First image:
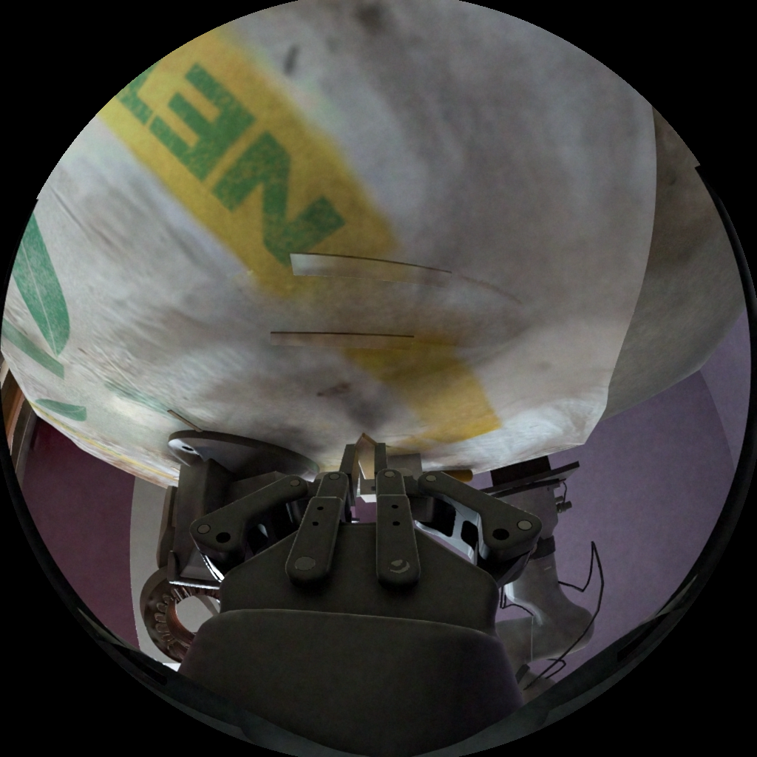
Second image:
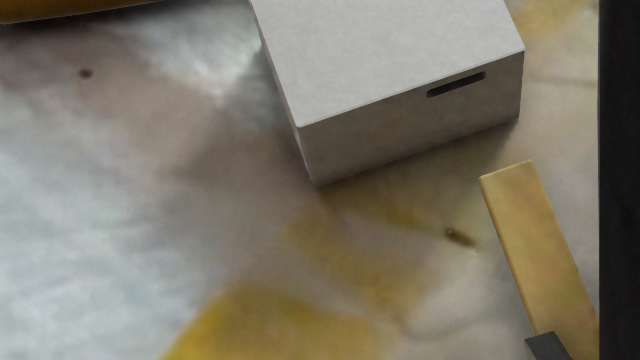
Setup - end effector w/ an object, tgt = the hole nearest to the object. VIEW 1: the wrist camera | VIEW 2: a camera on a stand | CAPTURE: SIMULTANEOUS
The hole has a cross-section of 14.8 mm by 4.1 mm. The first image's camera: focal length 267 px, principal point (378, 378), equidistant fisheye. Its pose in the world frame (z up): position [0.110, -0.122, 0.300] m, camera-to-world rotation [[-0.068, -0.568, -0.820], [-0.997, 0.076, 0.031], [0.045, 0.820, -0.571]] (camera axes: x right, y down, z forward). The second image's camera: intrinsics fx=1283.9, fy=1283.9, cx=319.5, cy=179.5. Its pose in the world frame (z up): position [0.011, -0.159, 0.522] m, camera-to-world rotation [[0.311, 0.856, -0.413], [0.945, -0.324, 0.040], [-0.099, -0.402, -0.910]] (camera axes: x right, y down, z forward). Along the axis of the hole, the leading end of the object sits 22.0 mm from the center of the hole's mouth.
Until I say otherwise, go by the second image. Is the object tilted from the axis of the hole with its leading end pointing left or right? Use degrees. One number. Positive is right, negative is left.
1.8
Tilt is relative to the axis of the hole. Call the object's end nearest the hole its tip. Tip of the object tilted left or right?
Right
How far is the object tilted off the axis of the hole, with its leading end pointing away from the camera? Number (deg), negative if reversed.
-4.9
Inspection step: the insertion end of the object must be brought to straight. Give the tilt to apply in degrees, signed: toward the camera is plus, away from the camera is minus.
-4.9°
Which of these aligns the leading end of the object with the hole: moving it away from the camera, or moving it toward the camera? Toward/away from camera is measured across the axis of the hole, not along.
toward
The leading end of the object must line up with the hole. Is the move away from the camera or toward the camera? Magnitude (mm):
toward, 5.3 mm
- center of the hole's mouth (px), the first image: (379, 488)
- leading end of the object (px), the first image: (373, 477)
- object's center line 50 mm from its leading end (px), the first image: (367, 452)
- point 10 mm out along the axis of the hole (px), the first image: (378, 485)
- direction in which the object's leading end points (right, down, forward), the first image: [0.06, 0.64, 0.77]
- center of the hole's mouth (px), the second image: (456, 84)
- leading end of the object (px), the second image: (503, 168)
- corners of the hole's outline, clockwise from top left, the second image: (426, 90), (486, 70), (485, 78), (426, 99)
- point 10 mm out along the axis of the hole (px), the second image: (471, 120)
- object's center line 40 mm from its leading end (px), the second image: (567, 330)
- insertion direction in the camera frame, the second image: [-0.31, -0.86, 0.41]
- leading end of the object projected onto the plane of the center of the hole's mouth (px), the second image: (469, 89)
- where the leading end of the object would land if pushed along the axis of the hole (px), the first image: (375, 483)
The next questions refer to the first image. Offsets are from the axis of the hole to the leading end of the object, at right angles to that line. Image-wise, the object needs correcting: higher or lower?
Lower
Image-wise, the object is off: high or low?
High
